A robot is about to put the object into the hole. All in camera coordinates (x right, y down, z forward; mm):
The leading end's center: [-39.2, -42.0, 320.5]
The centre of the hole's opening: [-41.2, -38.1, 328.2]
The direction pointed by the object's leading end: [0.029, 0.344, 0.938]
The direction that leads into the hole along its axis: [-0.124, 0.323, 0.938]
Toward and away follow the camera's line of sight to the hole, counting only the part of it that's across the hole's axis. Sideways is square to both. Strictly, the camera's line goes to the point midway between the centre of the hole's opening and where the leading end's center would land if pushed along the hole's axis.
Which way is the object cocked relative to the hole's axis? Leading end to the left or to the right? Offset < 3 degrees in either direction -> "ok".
right
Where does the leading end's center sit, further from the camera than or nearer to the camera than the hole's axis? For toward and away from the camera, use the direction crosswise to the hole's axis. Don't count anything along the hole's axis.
further
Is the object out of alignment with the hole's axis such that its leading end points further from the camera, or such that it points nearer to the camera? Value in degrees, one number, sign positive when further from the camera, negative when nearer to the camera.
-1
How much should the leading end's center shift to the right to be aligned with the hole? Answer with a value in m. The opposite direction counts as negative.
-0.0010
